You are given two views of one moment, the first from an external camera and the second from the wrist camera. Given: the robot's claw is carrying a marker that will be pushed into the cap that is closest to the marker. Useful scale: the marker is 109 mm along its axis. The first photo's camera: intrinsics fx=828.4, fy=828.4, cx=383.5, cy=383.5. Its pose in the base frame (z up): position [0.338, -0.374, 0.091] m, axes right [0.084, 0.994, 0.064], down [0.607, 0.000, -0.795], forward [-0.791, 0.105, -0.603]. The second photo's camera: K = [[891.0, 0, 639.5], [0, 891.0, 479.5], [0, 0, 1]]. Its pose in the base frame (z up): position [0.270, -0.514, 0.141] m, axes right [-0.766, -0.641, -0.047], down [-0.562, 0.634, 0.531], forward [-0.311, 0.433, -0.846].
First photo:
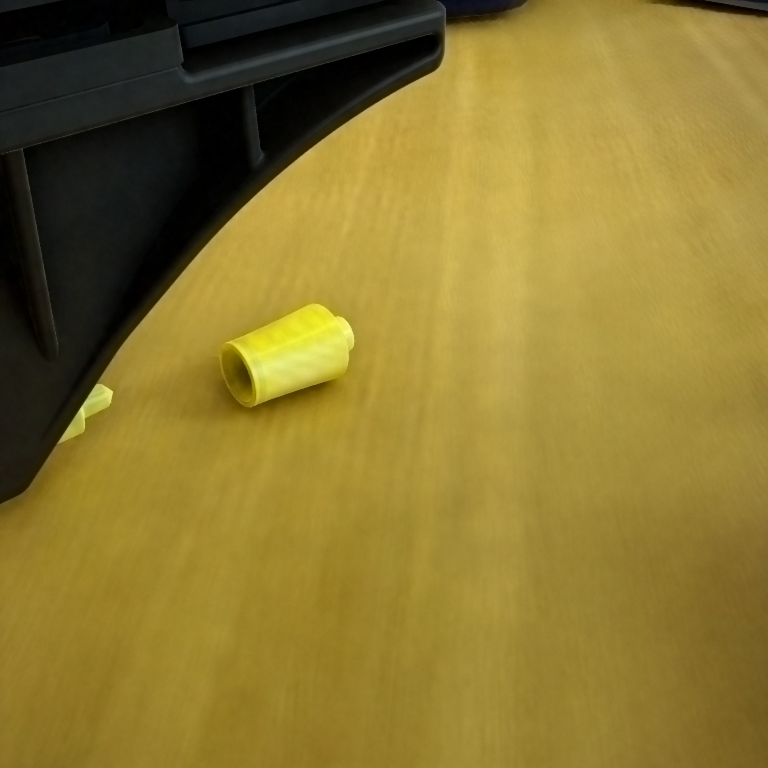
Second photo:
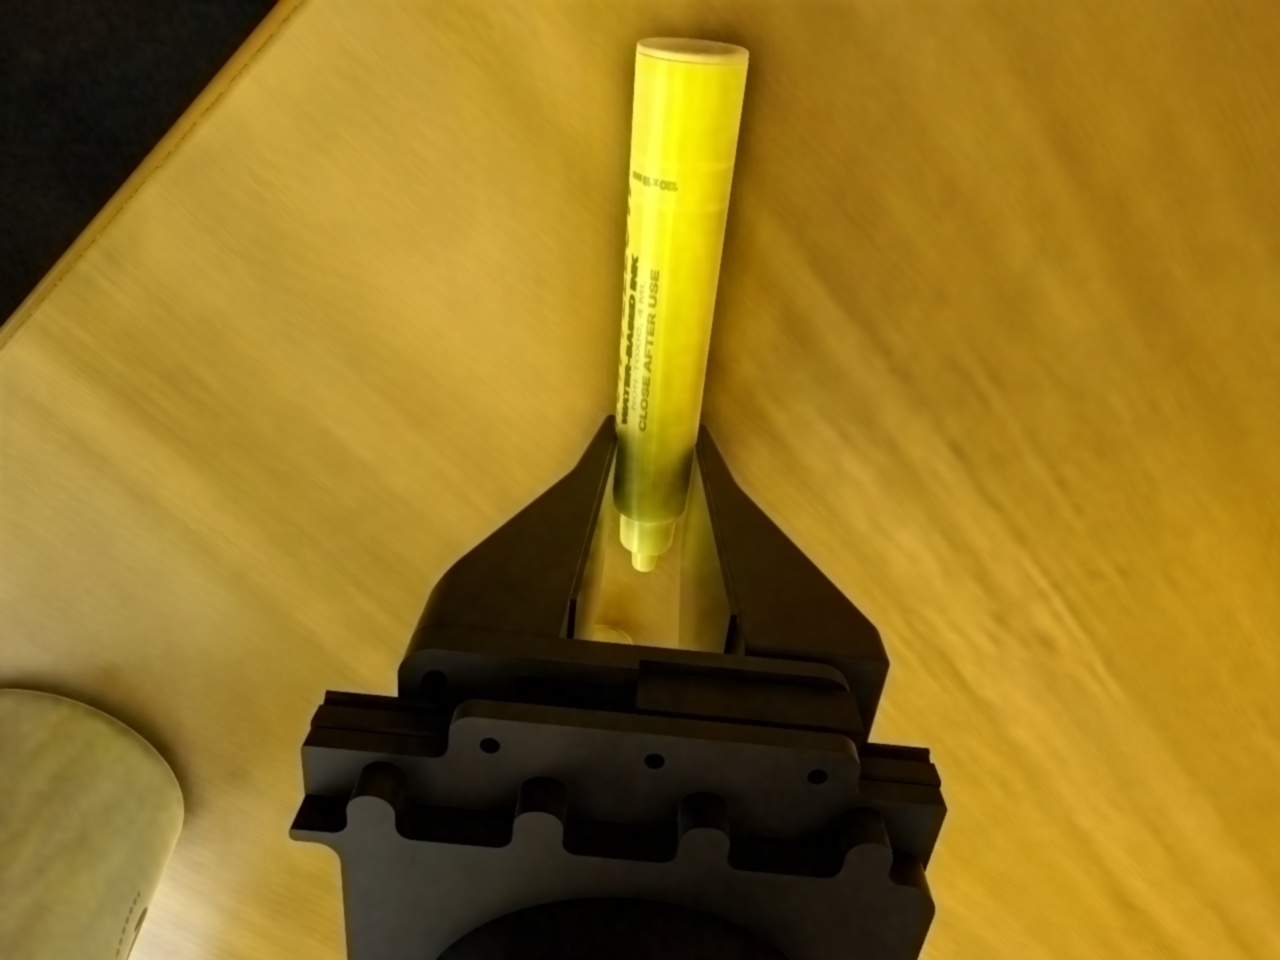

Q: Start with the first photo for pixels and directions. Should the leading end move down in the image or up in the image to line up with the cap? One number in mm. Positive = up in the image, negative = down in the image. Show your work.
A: Leading end at [113, 391], cap at [237, 375]
Gap along the axis ≈ 25.7 mm
Pushed straight in, it lands at [218, 351]
Its miss has a component of 28.9 px up in the image
Scale that way ≈ 4.4 px/mm
Offset = 28.9 / 4.4 = 6.6 mm
Answer: -6.6

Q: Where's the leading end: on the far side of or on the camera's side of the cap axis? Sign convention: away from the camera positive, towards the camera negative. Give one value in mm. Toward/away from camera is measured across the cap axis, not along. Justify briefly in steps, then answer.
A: The first photo: leading end at [113, 391], cap at [237, 375]
The second photo: leading end at [643, 571], cap at [602, 645]
Let g be the gap along the axis, d the offset away from the first photo's camera, and s the offset downward in the first photo
s ≈ -6.6 mm
In the first photo it looks 25.4 mm out along the axis: 0.92 g + 0.4 d + 0.01 s = 25.4
In the second photo it looks 7.8 mm across the axis (right is positive): 0.78 d - 0.62 s = 7.8
Solving: g = 25.6 mm, d = 4.8 mm
Answer: 4.8

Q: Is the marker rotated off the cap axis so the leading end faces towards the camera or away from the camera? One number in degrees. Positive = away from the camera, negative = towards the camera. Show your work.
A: If it were straight, the marker would be seen about 74° from end-on
It's seen about 73° from end-on
Its back end leans 74 - 73 = 1° towards the camera, so its leading end points away from the camera
Answer: 1
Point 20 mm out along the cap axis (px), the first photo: [156, 408]
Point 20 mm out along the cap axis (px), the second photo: [608, 582]
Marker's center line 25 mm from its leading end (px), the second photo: [651, 479]
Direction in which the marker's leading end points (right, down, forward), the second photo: [-0.07, 0.84, 0.54]
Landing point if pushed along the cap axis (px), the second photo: [633, 654]

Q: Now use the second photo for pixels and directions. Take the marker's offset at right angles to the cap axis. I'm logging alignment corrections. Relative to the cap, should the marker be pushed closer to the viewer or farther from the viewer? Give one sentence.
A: It should be pushed farther from the viewer.
